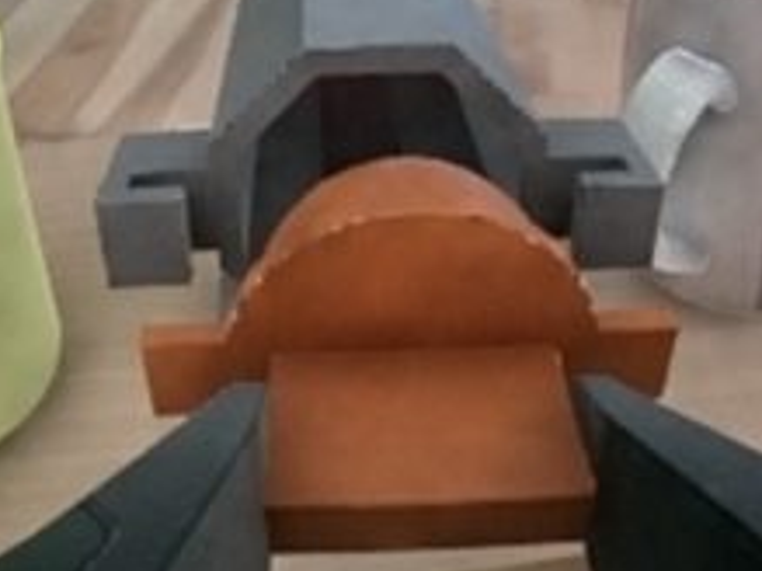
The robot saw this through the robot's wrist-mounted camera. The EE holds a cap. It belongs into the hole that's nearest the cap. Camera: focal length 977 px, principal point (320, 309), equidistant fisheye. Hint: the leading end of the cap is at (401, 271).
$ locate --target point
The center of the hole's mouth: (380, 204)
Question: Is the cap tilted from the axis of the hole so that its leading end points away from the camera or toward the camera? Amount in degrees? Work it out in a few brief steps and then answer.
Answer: Leading end at (401, 271)
30 mm back along its center line: (419, 421)
If it were straight, that would be at (422, 411)
The difference has a component of 9.1 px away from the camera
At about 6.64 px/mm, that's 9.1 / 6.64 = 1.4 mm
Its rear end leans asin(1.4 / 30) = 3° that way, so its leading end points toward the camera
=> Toward, 3°
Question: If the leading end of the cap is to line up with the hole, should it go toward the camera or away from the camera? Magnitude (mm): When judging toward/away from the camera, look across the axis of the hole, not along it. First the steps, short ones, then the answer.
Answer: Leading end at (401, 271), hole at (380, 204)
Gap along the axis ≈ 9.5 mm
Pushed straight in, it lands at (396, 236)
Its miss has a component of 34.3 px away from the camera
Scale that way ≈ 6.02 px/mm
Offset = 34.3 / 6.02 = 5.7 mm
=> Toward, 5.7 mm
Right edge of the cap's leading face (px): (531, 253)
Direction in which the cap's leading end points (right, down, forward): [0.00, -0.60, 0.80]
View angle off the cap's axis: 35°
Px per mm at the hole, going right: 7.0
